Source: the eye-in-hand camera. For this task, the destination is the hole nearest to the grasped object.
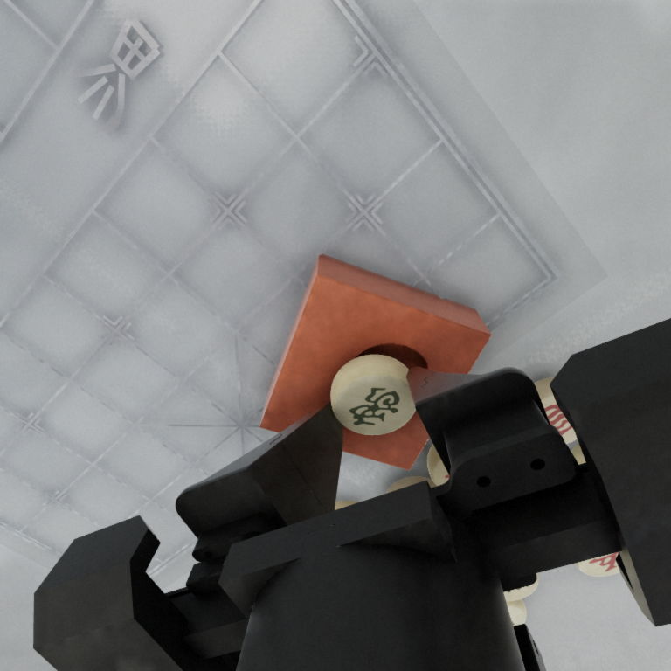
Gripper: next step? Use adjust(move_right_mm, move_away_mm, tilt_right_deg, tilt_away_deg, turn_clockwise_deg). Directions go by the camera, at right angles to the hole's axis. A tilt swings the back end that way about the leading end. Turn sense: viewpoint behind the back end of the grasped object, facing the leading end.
adjust(6.9, 0.0, 0, -6, 0)
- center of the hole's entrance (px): (388, 380)
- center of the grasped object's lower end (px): (372, 385)
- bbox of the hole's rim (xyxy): [345, 343, 430, 414]
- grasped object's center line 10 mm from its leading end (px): (374, 401)
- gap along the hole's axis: 2.0 mm
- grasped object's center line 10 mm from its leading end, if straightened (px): (374, 399)
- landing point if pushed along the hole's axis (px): (372, 382)
